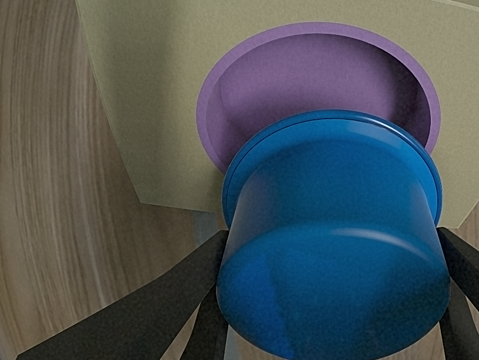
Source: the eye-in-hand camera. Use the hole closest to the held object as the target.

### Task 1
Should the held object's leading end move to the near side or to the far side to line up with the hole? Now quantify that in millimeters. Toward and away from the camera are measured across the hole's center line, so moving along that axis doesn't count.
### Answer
near side, 19 mm
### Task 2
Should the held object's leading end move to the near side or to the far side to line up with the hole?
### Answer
near side
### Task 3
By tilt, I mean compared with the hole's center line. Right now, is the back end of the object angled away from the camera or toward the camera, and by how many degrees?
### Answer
Toward the camera, 17.2 degrees
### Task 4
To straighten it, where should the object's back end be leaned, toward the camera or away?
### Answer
It should be leaned away from the camera.
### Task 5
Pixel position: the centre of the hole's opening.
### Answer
(317, 137)
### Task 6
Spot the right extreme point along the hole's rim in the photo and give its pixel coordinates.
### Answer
(428, 137)
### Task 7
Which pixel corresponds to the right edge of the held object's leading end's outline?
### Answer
(439, 210)
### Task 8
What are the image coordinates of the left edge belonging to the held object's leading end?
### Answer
(224, 210)
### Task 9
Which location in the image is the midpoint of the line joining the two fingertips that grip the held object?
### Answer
(332, 245)
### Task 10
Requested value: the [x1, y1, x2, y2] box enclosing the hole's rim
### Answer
[206, 34, 430, 204]
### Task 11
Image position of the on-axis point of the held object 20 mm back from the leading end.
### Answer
(332, 250)
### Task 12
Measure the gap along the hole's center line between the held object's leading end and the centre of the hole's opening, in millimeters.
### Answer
20 mm
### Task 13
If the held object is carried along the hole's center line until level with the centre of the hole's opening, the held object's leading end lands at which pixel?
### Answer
(331, 172)
